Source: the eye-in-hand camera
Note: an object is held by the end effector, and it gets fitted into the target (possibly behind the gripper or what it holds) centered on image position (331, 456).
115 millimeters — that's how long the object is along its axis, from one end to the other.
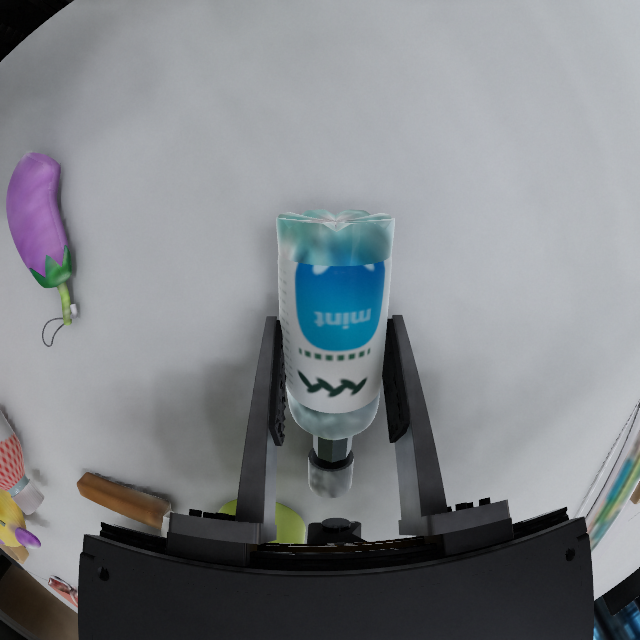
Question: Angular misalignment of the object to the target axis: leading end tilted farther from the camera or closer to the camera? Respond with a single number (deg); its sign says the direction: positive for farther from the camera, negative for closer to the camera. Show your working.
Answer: Leading end at (332, 448)
50 mm back along its center line: (334, 371)
If it were straight, that would be at (335, 362)
The difference has a component of 7.6 px closer to the camera
At about 0.99 px/mm, that's 7.6 / 0.99 = 7.7 mm
Its tail end leans asin(7.7 / 50) = 9° that way, so its leading end points farther from the camera
So: 9
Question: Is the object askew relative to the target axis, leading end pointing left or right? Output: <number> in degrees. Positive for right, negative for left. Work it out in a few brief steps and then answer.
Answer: Leading end at (332, 448)
50 mm back along its center line: (334, 371)
If it were straight, that would be at (335, 362)
The difference has a component of 0.8 px left
At about 2.29 px/mm, that's 0.8 / 2.29 = 0.3 mm
Its tail end leans asin(0.3 / 50) = 0° that way
So: 0
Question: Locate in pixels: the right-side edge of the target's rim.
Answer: (350, 456)
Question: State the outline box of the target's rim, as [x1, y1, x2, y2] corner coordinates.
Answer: [311, 443, 350, 469]
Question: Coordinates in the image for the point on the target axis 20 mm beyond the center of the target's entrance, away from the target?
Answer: (332, 427)
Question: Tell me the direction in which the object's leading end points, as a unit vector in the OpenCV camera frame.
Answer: [0.01, 0.90, 0.44]
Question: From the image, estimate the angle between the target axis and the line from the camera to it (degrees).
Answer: 48°
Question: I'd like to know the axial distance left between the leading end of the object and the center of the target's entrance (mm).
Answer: 7.4 mm
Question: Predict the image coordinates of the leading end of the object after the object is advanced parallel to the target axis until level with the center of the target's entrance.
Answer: (331, 458)
